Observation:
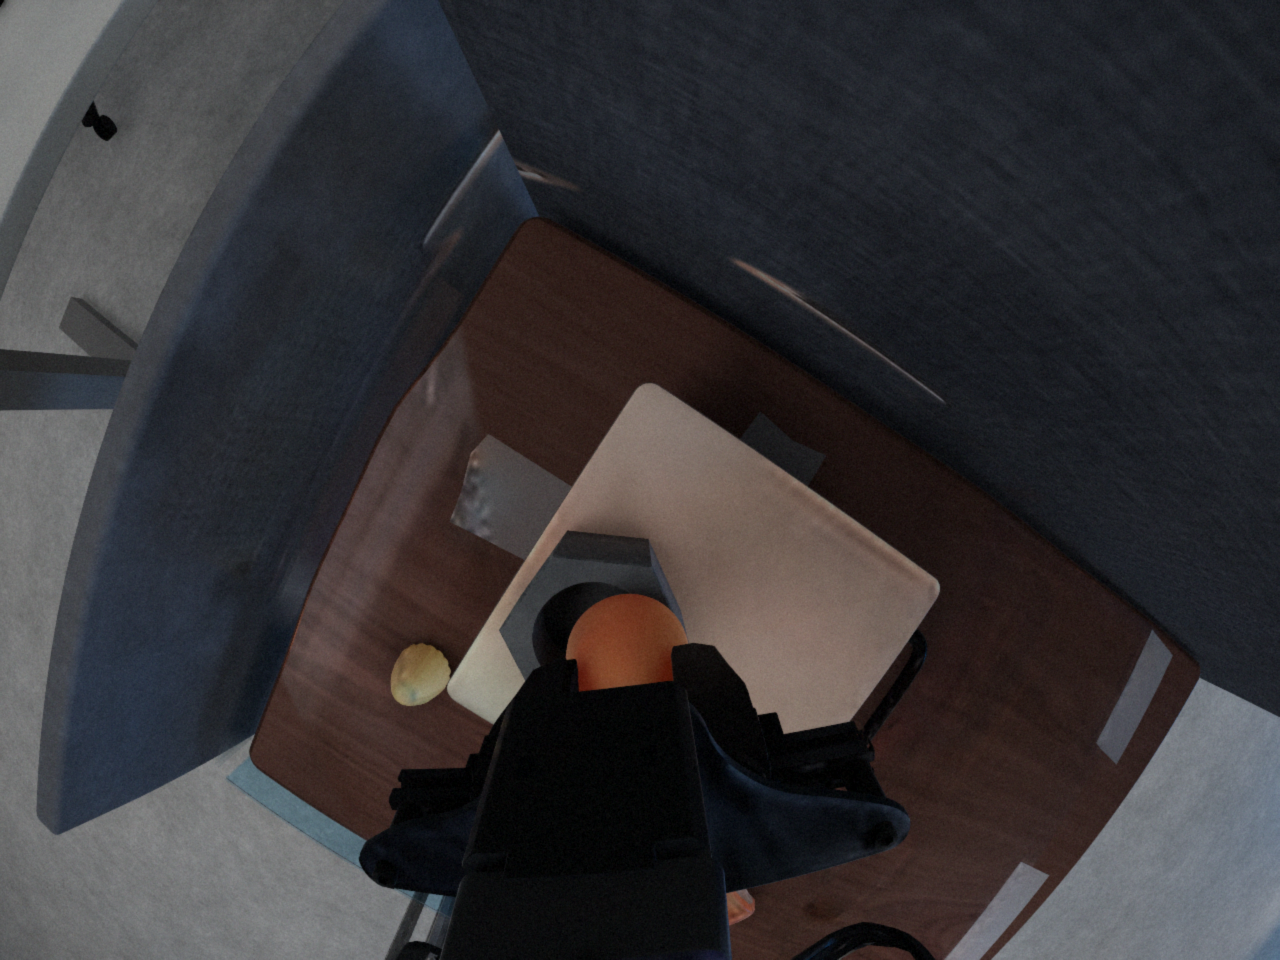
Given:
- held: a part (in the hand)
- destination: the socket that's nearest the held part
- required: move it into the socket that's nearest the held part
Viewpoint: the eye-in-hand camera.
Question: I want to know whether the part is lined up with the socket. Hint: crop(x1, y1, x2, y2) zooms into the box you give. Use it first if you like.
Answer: crop(470, 410, 810, 750)
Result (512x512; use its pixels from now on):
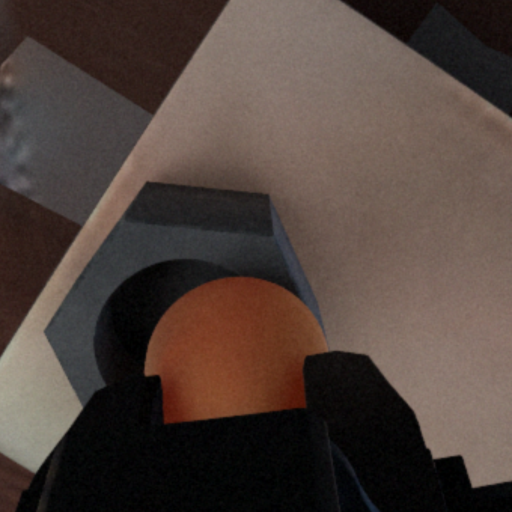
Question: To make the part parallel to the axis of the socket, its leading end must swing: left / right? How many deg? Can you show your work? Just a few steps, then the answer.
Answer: Leading end at (239, 363)
20 mm back along its center line: (239, 401)
If it were straight, that would be at (239, 401)
The difference has a component of 0.2 px right
At about 5.57 px/mm, that's 0.2 / 5.57 = 0.0 mm
Its back end leans asin(0.0 / 20) = 0° that way
So: 0°
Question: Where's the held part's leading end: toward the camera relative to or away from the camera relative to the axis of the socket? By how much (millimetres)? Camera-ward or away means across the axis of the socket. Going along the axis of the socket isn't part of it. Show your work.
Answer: Leading end at (239, 363), socket at (187, 349)
Gap along the axis ≈ 1.5 mm
Pushed straight in, it lands at (239, 360)
Its miss has a component of 6.2 px away from the camera
Scale that way ≈ 4.64 px/mm
Offset = 6.2 / 4.64 = 1.3 mm
So: 1.3 mm away
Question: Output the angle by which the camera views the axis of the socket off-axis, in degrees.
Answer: 20
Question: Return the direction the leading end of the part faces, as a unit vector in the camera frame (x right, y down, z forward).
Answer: [-0.01, -0.09, 1.00]
